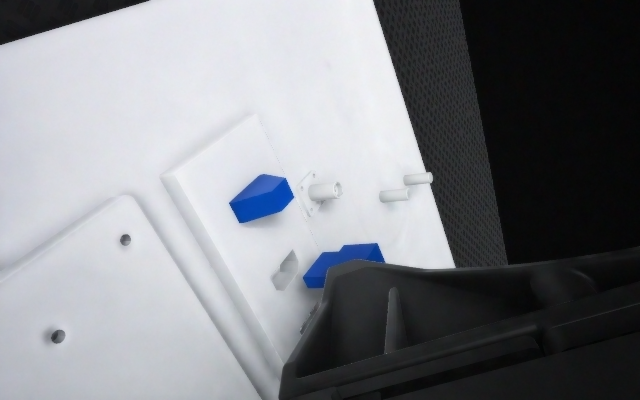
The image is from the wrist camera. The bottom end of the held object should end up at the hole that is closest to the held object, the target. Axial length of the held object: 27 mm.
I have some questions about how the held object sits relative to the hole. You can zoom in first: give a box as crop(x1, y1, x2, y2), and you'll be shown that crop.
crop(250, 230, 350, 330)
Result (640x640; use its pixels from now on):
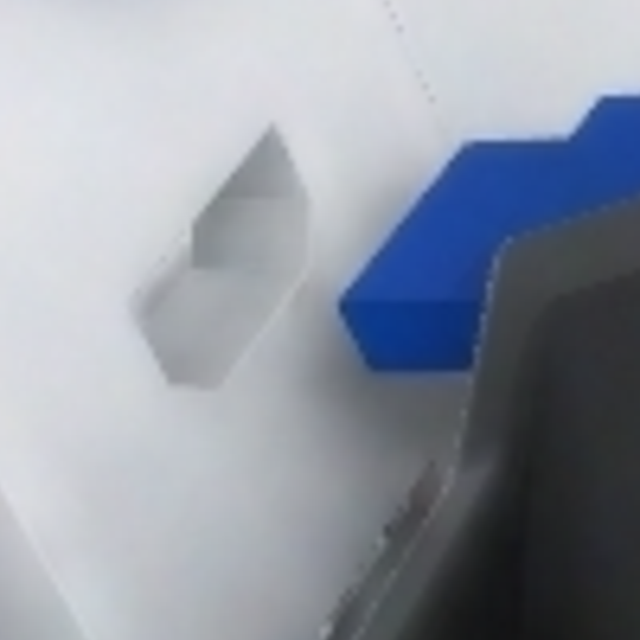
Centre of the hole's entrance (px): (236, 270)
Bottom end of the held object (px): (428, 271)
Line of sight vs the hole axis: 51°
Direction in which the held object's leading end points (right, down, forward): [-0.78, 0.11, 0.61]
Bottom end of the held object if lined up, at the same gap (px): (378, 272)
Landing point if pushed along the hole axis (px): (287, 269)
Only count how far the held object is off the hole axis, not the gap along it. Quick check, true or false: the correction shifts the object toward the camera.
True
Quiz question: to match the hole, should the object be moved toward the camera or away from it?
Toward it
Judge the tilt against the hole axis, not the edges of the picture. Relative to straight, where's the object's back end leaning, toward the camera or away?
It's leaning toward the camera.
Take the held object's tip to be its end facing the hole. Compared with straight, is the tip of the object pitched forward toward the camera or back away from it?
The tip is pitched back away from the camera.
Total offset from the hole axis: 5.5 mm
